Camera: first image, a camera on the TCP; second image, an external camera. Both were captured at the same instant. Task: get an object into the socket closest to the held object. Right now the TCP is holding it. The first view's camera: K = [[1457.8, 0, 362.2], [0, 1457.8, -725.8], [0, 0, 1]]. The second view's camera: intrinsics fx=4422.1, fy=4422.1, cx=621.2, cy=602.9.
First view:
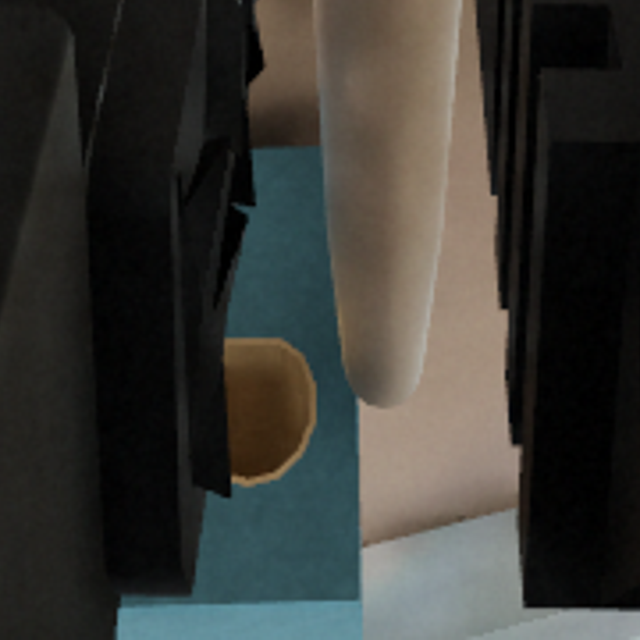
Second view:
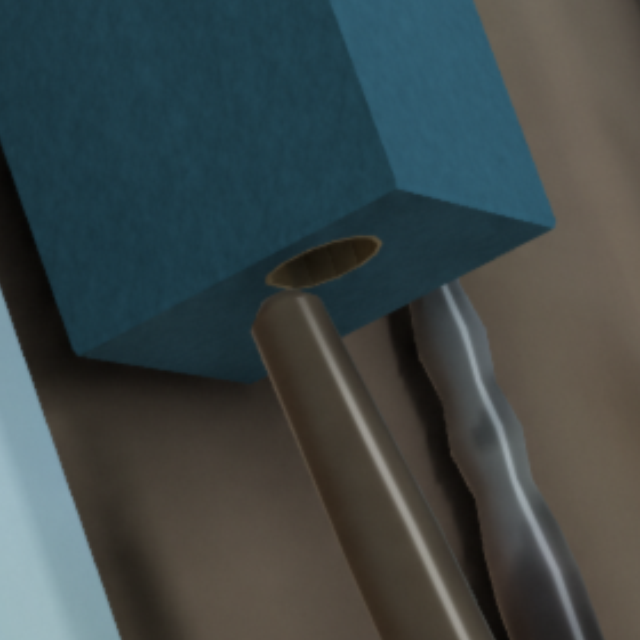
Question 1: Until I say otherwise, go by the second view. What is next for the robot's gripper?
Tilt the object's rear end 5° left, pivoting on its leading end. Shift the object 4.3 mm right and 8.7 mm away from the camera. Then push it straight in.
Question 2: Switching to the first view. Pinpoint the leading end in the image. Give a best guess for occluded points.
(382, 369)
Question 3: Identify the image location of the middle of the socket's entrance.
(249, 405)
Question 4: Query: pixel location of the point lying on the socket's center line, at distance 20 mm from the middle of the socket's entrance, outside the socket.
(239, 240)
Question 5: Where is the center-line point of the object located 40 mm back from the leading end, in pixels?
(385, 49)
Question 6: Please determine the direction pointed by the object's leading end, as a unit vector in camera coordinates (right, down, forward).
[0.00, 0.85, 0.52]
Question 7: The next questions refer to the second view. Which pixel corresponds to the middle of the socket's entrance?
(324, 263)
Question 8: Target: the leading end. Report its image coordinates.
(277, 298)
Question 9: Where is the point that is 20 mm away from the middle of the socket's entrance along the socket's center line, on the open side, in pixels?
(409, 497)
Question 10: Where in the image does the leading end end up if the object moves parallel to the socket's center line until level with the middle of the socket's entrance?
(260, 251)
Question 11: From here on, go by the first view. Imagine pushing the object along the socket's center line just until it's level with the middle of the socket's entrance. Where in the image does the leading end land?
(382, 399)
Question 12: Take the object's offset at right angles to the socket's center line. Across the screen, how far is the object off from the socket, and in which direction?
9.7 mm to the right
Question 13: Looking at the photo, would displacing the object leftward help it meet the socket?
Yes
